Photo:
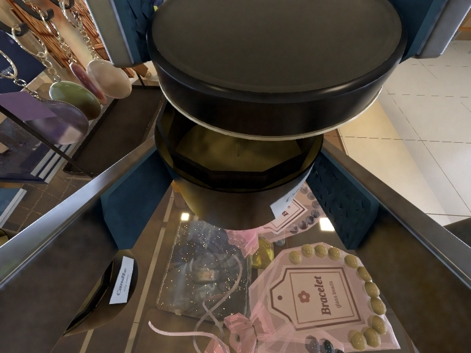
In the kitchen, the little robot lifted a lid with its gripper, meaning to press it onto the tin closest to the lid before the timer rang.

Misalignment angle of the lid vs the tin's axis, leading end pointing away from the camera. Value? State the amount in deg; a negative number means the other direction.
7
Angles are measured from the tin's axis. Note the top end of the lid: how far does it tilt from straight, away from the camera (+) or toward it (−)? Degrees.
-7°
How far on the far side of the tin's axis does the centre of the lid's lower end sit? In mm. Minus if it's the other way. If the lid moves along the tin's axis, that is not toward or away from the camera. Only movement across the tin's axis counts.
7.0
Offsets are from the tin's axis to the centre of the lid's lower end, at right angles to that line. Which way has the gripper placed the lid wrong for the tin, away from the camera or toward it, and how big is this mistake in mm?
Away from the camera, 7.0 mm.
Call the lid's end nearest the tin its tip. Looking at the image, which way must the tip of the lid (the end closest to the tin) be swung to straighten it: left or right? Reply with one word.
left
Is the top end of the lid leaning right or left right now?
Left
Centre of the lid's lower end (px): (265, 54)
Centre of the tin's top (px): (238, 109)
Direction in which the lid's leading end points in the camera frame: [0.04, 0.44, 0.90]
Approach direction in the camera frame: [0.00, 0.54, 0.84]
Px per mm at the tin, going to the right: 2.7
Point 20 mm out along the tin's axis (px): (239, 46)
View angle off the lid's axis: 61°
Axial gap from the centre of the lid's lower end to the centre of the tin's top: 15.6 mm
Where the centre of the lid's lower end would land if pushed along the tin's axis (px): (259, 99)
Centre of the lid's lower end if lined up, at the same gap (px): (239, 64)
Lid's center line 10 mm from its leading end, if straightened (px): (271, 12)
